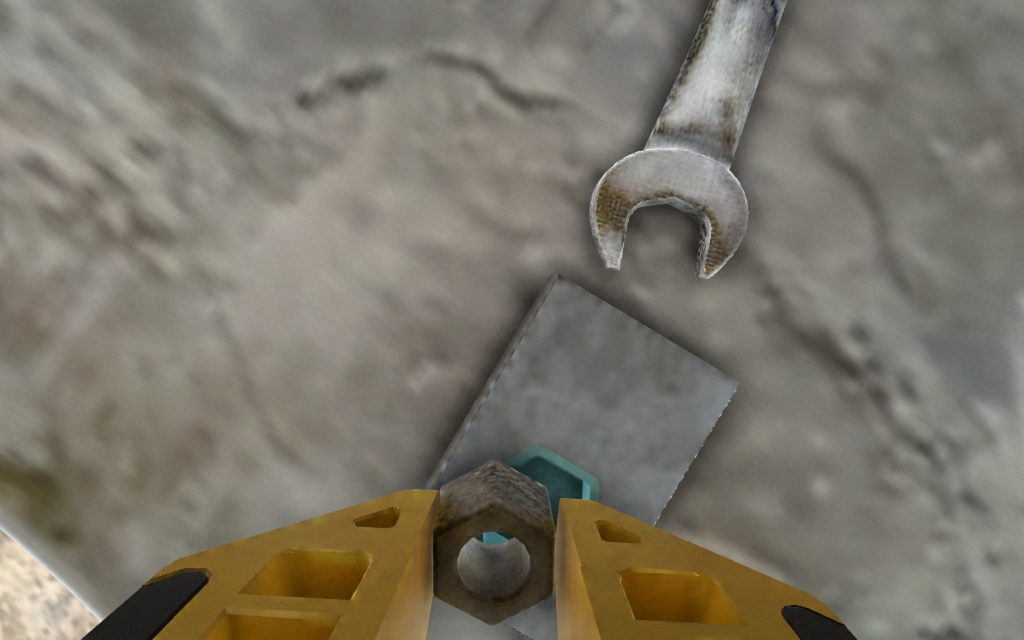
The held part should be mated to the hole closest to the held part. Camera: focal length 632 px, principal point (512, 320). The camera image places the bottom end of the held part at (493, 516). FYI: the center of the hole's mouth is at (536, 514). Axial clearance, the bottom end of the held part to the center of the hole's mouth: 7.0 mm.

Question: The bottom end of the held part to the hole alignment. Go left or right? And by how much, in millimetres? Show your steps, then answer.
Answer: Leading end at (493, 516), hole at (536, 514)
Gap along the axis ≈ 7.0 mm
Pushed straight in, it lands at (493, 501)
Its miss has a component of 41.5 px left
Scale that way ≈ 5.78 px/mm
Offset = 41.5 / 5.78 = 7.2 mm
=> Right, 7.2 mm

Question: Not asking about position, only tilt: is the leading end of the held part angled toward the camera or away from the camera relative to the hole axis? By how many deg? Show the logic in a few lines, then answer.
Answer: Leading end at (493, 516)
10 mm back along its center line: (494, 550)
If it were straight, that would be at (493, 540)
The difference has a component of 9.9 px away from the camera
At about 6.69 px/mm, that's 9.9 / 6.69 = 1.5 mm
Its rear end leans asin(1.5 / 10) = 9° that way, so its leading end points toward the camera
=> Toward, 9 deg

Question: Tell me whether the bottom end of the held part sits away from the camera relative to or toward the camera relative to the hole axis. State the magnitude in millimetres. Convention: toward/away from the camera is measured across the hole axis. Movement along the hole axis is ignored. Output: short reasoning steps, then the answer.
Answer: Leading end at (493, 516), hole at (536, 514)
Gap along the axis ≈ 7.0 mm
Pushed straight in, it lands at (493, 501)
Its miss has a component of 17.1 px toward the camera
Scale that way ≈ 5.67 px/mm
Offset = 17.1 / 5.67 = 3.0 mm
=> Toward, 3.0 mm

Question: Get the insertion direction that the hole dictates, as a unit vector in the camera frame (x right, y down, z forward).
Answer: [-0.03, -0.05, 1.00]

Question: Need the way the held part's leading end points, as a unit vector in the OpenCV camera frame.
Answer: [-0.03, -0.20, 0.98]

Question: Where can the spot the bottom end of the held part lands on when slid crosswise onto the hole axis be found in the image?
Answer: (539, 529)
